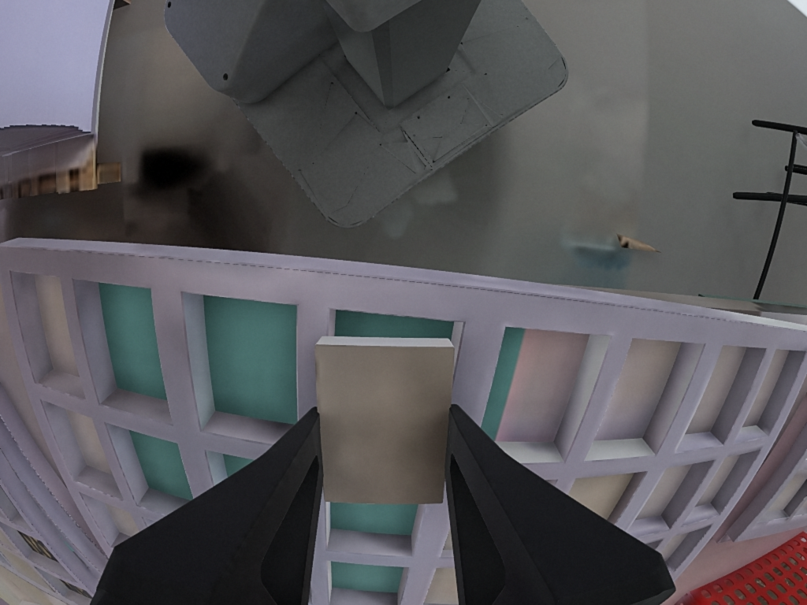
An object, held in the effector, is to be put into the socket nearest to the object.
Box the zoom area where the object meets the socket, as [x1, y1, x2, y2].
[230, 250, 500, 520]
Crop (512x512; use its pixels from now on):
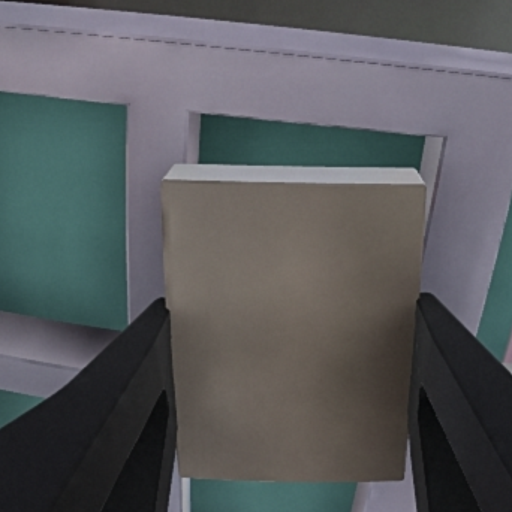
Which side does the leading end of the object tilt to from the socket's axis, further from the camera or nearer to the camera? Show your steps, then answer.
If it were straight, the object would be seen about 36° from end-on
It's seen about 26° from end-on
Its back end leans 36 - 26 = 10° nearer to the camera, so its leading end points further from the camera
Final answer: further
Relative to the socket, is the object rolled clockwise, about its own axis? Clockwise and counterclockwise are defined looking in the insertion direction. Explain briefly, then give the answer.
Across its leading end, its midline runs from (178, 317) to (407, 321)
Matched to the socket, that would run from (178, 308) to (406, 329)
So it's rolled about 5° anticlockwise
Final answer: no
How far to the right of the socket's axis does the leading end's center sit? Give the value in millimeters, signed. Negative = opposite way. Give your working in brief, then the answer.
Leading end at (292, 320), socket at (299, 276)
Gap along the axis ≈ 9.6 mm
Pushed straight in, it lands at (294, 288)
Its miss has a component of 4.6 px to the left
Scale that way ≈ 5.8 px/mm
Offset = 4.6 / 5.8 = 0.8 mm
Final answer: -0.8
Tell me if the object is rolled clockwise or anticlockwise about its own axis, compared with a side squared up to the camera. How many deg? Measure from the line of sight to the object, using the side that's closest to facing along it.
anticlockwise, 1°
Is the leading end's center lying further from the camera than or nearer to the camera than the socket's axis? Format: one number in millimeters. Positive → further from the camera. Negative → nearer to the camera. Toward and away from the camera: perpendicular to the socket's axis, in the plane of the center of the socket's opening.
2.7
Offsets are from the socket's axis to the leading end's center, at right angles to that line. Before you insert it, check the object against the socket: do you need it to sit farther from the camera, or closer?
Closer
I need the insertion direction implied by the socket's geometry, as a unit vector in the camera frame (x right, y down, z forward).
[-0.01, -0.32, 0.95]
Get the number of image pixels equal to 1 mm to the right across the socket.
5.8
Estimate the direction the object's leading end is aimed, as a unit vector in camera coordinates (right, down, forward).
[-0.03, -0.15, 0.99]
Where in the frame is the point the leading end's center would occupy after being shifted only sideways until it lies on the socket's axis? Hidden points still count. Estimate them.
(298, 308)
